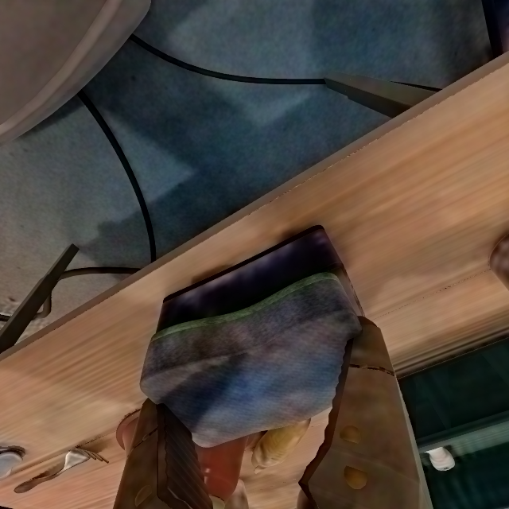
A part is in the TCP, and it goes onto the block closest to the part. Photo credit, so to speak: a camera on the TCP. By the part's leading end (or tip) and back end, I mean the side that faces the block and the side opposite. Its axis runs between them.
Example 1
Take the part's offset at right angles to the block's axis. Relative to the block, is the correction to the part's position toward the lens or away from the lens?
Toward the lens
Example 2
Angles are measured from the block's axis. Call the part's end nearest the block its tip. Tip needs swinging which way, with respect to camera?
Toward the camera.
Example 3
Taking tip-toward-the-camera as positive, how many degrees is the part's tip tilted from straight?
-5 degrees
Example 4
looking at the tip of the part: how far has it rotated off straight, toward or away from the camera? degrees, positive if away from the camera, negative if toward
+5°
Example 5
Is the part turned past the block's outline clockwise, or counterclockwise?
clockwise
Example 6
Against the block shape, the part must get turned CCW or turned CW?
CCW
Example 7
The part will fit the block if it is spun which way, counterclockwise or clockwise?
counterclockwise
